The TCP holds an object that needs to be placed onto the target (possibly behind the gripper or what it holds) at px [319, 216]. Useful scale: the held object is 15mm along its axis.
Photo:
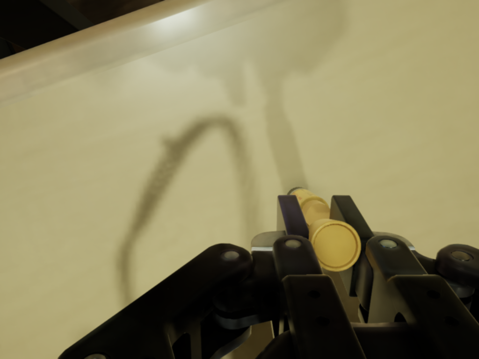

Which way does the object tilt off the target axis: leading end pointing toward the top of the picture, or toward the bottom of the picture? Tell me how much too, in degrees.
7 deg down

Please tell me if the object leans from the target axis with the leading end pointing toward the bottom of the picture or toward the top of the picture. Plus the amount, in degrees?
7 deg down

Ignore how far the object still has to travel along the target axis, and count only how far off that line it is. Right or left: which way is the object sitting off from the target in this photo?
left

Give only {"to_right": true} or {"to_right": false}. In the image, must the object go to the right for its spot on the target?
{"to_right": true}

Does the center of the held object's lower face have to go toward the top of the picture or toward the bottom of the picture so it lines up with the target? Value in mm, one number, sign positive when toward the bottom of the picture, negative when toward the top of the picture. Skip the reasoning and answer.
-1.8

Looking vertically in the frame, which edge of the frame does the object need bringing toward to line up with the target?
The top edge
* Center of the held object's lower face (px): [325, 241]
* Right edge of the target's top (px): [332, 216]
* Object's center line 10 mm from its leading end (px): [332, 244]
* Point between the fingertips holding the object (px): [311, 218]
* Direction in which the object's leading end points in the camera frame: [-0.01, 0.05, 1.00]

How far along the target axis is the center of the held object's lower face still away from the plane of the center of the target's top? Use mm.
Unclear from nearly end-on: probably 32 to 52 mm. A side view would help.
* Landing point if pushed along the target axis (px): [306, 220]
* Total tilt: 7 deg
